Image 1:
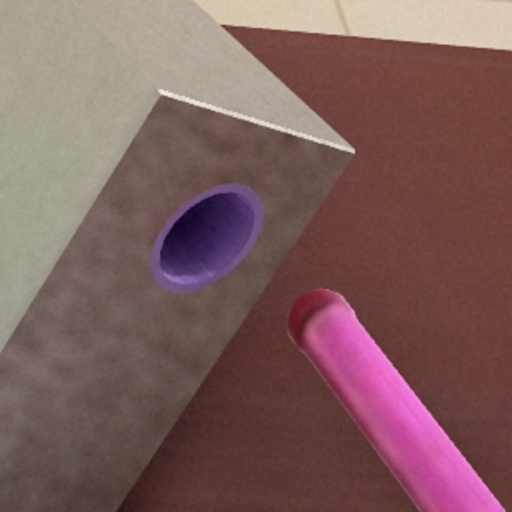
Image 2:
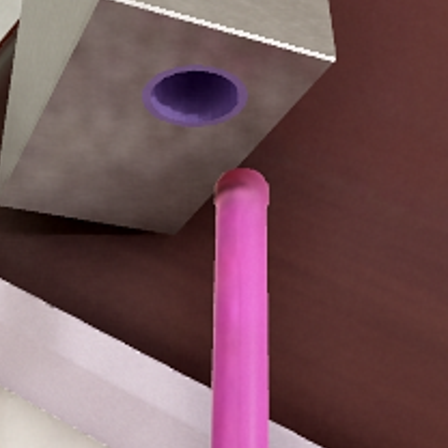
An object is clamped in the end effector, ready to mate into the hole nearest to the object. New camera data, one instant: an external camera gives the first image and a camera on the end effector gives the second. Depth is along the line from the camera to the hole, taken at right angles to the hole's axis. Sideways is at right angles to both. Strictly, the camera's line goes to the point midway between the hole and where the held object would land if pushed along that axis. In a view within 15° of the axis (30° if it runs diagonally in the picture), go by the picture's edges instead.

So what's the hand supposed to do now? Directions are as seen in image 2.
Tilt the object's tail end 3° right and 5° towards the camera, pivoting on its leading end. Move the object 6.5 mm left and 2.4 mm towards the camera. Then push it straight in.
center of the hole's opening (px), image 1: [207, 238]
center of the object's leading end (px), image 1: [308, 307]
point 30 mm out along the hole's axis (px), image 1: [358, 403]
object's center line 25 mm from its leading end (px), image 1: [429, 467]
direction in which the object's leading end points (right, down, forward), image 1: [-0.47, -0.62, 0.63]
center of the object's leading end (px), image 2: [241, 177]
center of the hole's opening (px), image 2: [195, 97]
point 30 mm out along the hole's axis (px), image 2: [198, 283]
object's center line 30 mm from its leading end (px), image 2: [240, 390]
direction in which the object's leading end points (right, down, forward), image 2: [0.00, -0.87, 0.49]
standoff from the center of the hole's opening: 12.8 mm
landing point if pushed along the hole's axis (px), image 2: [238, 105]
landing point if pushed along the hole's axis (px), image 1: [248, 242]
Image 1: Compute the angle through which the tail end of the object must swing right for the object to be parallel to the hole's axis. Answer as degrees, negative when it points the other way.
5
